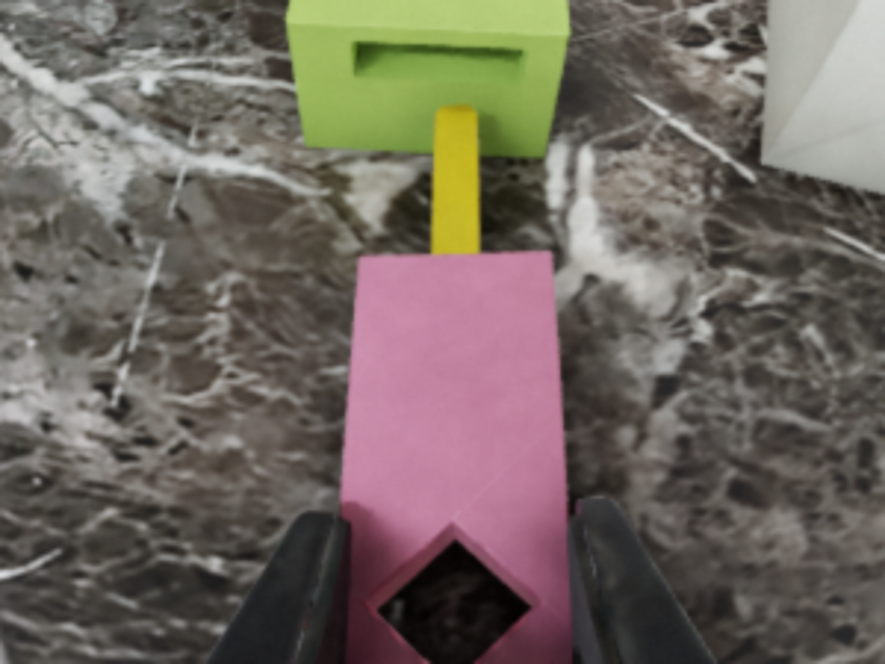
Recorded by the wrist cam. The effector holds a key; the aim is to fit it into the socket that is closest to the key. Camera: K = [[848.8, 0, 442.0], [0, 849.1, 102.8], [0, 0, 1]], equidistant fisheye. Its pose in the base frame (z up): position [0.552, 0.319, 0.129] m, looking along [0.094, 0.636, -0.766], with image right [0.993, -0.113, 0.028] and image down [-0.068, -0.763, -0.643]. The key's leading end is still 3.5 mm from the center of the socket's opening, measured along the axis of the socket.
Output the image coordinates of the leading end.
(456, 113)
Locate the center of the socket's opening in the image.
(438, 63)
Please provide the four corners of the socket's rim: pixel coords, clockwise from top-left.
(351, 41), (527, 49), (522, 85), (353, 77)
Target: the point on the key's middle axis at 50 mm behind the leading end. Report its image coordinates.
(455, 384)
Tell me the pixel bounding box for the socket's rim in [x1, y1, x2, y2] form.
[351, 41, 527, 85]
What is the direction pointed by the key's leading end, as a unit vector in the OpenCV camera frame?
[0.01, -0.73, 0.69]
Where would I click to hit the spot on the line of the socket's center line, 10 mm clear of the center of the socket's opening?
(436, 109)
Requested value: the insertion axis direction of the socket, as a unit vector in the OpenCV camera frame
[0.04, -0.76, 0.64]
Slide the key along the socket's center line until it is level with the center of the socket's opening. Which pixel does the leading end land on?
(457, 97)
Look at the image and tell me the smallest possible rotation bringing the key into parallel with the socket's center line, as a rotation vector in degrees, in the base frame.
[3, 0, -1]
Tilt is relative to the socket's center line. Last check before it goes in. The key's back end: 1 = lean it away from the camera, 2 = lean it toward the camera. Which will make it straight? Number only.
1
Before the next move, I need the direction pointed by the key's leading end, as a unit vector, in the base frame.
[0.13, 0.99, -0.06]
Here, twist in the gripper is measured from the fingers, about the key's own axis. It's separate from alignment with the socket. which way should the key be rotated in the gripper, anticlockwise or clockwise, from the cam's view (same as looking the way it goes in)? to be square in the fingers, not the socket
clockwise
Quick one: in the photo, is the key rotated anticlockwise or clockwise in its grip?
It's rotated anticlockwise in its grip.
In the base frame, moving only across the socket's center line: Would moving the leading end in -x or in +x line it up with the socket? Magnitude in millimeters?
-x, 3.4 mm
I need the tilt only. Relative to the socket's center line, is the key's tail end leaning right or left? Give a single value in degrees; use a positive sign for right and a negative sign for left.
1
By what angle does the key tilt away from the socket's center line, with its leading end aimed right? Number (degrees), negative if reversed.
-1
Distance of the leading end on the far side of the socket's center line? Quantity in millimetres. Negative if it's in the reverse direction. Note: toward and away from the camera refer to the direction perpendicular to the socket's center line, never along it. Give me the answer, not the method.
8.5
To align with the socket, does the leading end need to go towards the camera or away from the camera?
Towards
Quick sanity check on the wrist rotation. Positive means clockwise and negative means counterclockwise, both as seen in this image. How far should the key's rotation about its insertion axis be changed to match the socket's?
5°
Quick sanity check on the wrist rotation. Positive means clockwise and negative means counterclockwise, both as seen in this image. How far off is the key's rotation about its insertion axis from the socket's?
-5°
